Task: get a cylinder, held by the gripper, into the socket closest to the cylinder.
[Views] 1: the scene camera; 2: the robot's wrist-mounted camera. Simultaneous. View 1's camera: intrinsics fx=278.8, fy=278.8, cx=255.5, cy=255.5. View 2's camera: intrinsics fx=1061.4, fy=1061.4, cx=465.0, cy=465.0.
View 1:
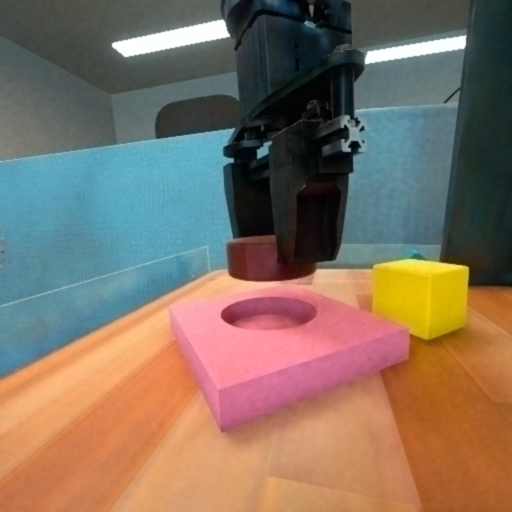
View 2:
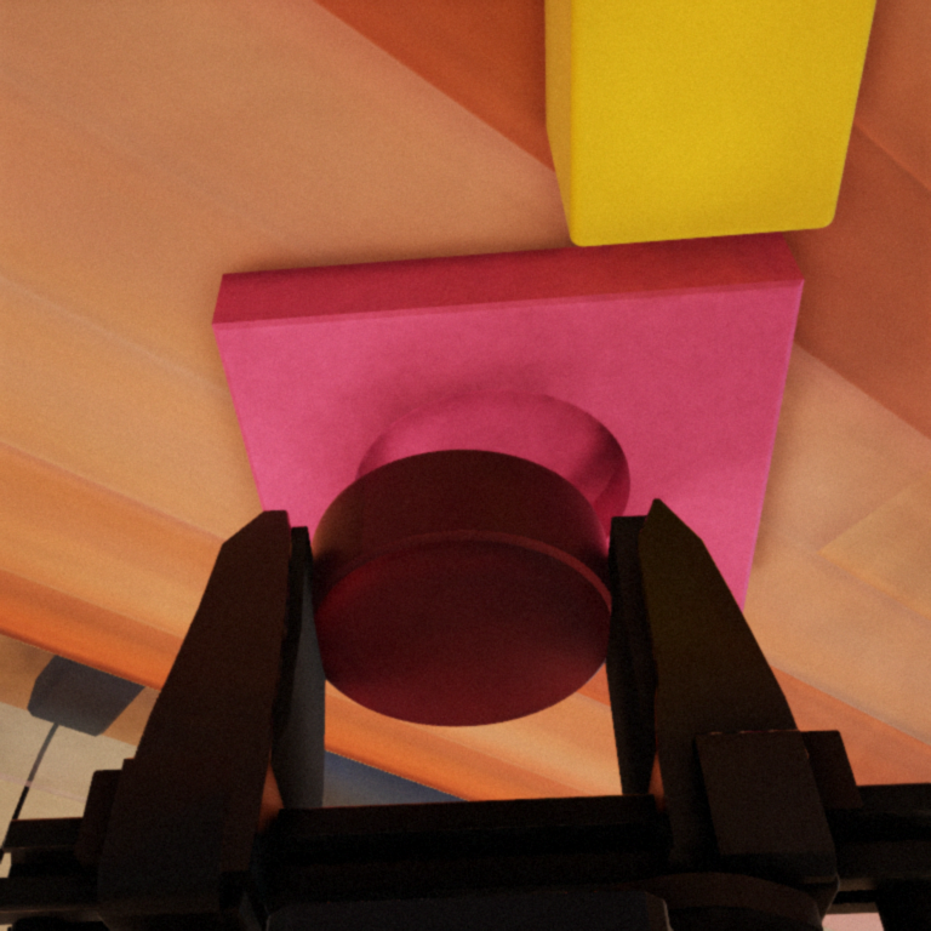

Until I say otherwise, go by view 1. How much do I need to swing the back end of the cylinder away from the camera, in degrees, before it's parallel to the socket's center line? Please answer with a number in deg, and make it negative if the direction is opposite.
-1
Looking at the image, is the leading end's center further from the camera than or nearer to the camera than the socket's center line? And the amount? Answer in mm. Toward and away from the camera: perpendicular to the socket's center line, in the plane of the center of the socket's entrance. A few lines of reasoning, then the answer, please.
View 1: leading end at [272, 272], socket at [268, 310]
View 2: leading end at [458, 551], socket at [492, 497]
Let g be the gap along the axis, d the offset away from view 1's camera, and s the offset to the right in view 1
s ≈ 2.4 mm
In view 1 it looks 17.9 mm out along the axis: 0.94 g + 0.34 d = 17.9
In view 2 it looks -5.5 mm across the axis (right is positive): -0.87 d + 0.49 s = -5.5
Solving: g = 16.3 mm, d = 7.7 mm
Answer: 7.7 mm further
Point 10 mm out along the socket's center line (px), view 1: [267, 289]
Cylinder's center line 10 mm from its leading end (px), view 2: [460, 605]
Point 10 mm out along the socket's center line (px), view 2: [496, 543]
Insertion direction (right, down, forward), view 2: [-0.04, -0.68, 0.73]
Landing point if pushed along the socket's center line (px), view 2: [454, 473]
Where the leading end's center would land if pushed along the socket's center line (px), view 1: [273, 305]
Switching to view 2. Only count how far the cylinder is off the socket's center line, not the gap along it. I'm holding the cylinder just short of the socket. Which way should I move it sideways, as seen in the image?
Right.
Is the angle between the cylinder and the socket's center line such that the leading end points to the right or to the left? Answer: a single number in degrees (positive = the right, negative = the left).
1
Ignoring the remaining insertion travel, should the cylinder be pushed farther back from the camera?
Yes.
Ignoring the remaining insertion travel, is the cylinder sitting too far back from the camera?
No.
